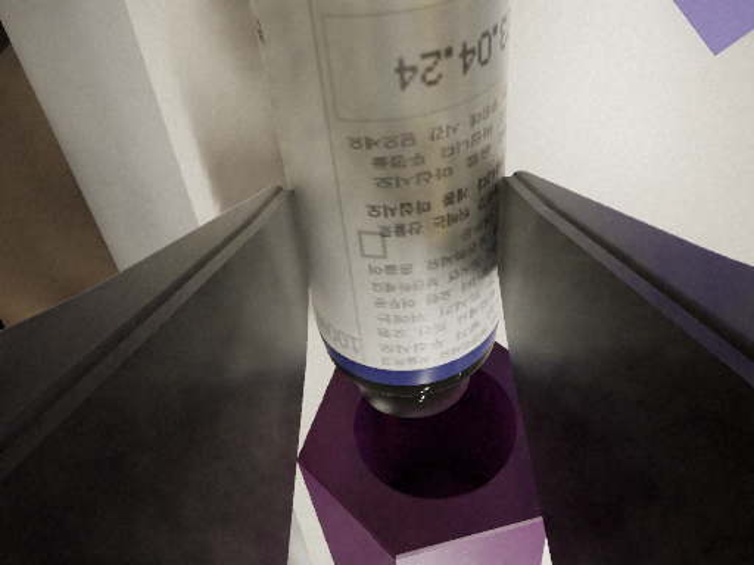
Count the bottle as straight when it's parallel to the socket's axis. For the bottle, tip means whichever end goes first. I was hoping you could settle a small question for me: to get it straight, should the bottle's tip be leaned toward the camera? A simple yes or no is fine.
No

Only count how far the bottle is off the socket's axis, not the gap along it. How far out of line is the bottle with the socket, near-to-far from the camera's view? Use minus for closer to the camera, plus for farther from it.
-1.6 mm

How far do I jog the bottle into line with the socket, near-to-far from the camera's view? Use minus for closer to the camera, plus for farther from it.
+1.6 mm

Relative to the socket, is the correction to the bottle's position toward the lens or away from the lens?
Away from the lens

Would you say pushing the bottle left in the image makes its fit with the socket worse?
Yes

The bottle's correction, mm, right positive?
2.5 mm

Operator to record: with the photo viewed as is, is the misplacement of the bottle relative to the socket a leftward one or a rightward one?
Leftward
